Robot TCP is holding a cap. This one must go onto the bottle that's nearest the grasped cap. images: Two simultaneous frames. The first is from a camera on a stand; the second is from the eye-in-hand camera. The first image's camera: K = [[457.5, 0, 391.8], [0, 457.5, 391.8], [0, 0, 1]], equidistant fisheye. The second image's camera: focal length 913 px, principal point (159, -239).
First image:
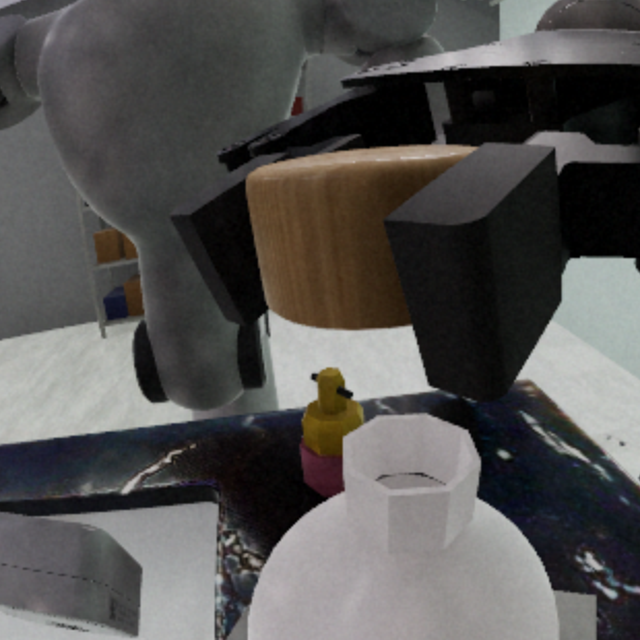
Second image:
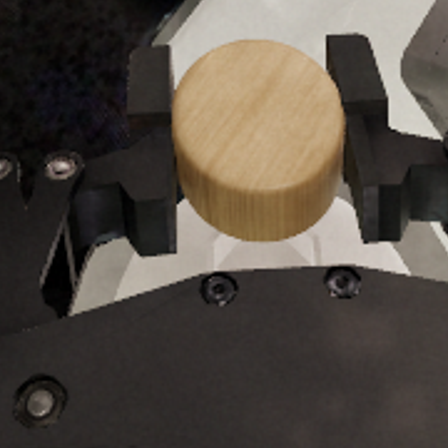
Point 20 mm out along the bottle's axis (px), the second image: (262, 223)
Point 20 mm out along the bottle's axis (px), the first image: (412, 340)
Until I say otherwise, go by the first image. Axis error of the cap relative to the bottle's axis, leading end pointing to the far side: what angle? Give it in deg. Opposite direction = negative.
4
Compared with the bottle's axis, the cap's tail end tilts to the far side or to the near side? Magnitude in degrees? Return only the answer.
Near side, 4°
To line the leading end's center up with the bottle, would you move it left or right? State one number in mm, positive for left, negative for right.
-4.4
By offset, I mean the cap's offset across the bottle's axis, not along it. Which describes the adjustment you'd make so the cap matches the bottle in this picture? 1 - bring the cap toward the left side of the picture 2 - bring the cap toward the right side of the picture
2
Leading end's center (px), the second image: (258, 160)
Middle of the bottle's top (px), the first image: (409, 449)
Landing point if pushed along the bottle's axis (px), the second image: (261, 226)
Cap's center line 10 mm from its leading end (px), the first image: (374, 206)
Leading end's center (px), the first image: (381, 281)
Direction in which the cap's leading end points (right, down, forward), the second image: [0.08, 0.80, 0.59]
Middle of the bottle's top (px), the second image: (264, 263)
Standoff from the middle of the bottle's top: 30.5 mm
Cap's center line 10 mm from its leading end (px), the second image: (257, 129)
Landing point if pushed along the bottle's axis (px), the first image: (382, 469)
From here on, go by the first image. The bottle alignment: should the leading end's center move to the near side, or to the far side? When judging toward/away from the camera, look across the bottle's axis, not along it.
Far side
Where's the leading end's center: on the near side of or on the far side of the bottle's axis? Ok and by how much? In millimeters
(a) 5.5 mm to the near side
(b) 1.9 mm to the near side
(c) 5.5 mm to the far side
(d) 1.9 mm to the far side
a
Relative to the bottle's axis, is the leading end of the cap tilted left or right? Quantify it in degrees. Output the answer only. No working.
Right, 4°
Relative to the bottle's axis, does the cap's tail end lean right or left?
Left
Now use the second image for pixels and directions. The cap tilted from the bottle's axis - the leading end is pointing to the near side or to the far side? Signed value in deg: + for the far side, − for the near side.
-6
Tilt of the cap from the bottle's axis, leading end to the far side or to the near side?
Near side
